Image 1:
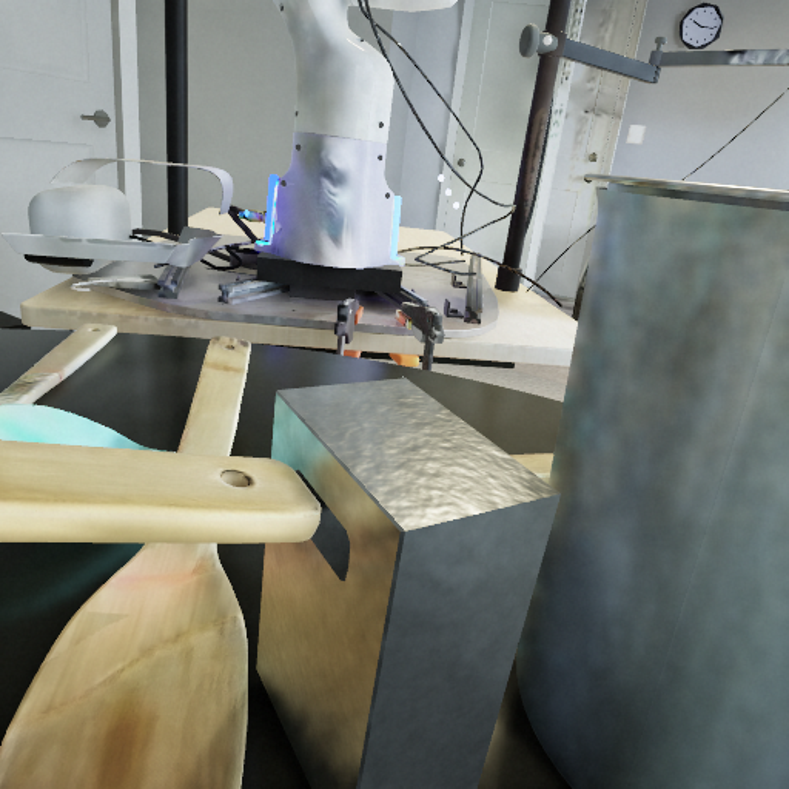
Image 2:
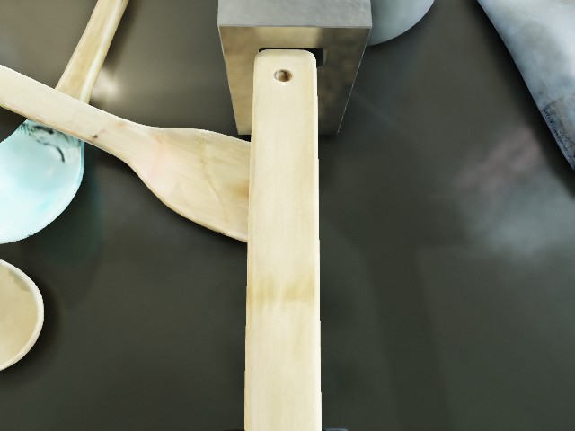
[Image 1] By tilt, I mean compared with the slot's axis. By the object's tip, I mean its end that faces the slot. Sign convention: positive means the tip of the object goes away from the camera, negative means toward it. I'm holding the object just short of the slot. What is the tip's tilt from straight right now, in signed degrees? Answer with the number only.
6
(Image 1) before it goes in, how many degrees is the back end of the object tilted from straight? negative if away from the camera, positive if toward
+6°
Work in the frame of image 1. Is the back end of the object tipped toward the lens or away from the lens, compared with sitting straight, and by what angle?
Toward the lens, 6°
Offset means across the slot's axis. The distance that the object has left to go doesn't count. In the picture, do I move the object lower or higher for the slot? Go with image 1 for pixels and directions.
Move it lower in the picture.
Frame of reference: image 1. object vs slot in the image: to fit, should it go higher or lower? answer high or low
low
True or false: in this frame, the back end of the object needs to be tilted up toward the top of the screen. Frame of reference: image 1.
False
